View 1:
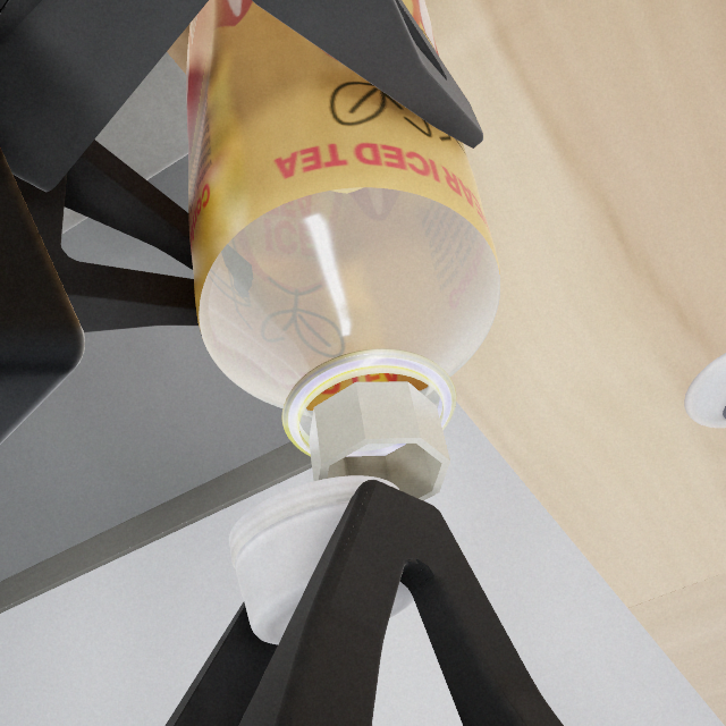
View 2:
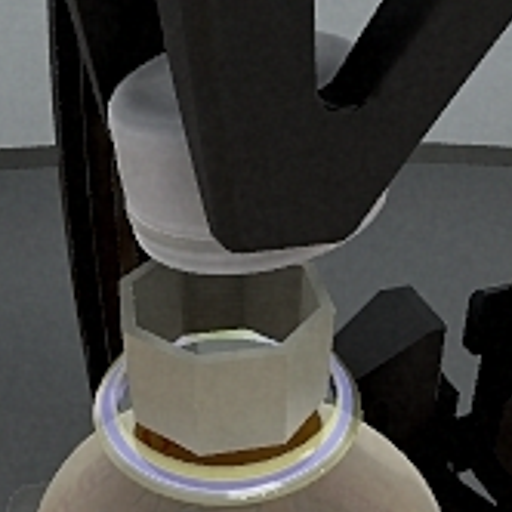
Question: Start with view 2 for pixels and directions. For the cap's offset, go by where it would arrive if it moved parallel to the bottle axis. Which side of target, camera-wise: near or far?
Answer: Far.
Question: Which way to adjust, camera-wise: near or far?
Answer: Near.
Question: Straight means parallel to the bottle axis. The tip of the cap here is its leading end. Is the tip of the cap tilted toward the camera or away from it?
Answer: away
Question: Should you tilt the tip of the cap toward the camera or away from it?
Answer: toward
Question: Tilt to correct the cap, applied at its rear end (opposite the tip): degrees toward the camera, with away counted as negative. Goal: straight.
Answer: -3°
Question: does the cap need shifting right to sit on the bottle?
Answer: no
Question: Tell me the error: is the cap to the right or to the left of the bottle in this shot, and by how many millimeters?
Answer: To the right, 4 millimeters
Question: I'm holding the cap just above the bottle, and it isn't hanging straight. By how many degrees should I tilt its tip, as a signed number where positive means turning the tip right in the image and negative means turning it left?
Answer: -11°
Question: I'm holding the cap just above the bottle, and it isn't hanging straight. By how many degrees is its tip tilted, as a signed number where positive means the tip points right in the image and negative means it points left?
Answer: 11°
